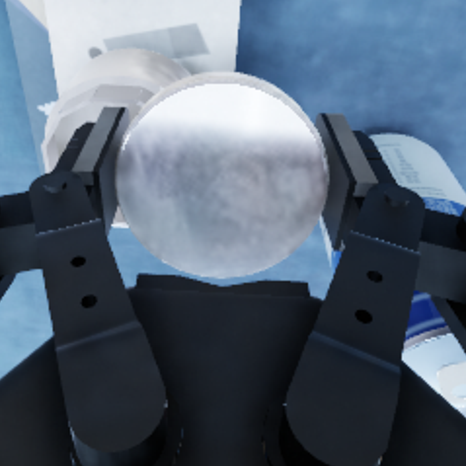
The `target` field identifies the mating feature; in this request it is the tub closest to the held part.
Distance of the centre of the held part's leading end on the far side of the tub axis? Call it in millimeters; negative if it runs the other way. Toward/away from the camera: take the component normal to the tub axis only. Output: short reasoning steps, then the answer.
Leading end at (219, 170), tub at (119, 168)
Gap along the axis ≈ 10.2 mm
Pushed straight on, it lands at (220, 151)
Its miss has a component of 35.6 px to the near side
Scale that way ≈ 2.58 px/mm
Offset = 35.6 / 2.58 = 13.8 mm
Answer: -13.8
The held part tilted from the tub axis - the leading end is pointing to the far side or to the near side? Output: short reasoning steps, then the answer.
If it were straight, the held part would be seen about 35° from end-on
It's seen about 19° from end-on
Its rear end leans 35 - 19 = 16° to the near side, so its leading end points to the far side
Answer: far side
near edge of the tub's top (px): (128, 97)
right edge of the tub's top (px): (197, 183)
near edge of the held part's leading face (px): (243, 73)
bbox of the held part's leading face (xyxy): [122, 71, 320, 257]
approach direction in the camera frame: [0.08, -0.55, 0.83]
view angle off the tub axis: 37 degrees
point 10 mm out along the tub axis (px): (113, 186)
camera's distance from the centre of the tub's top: 15.6 cm
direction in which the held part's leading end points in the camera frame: [0.07, -0.30, 0.95]
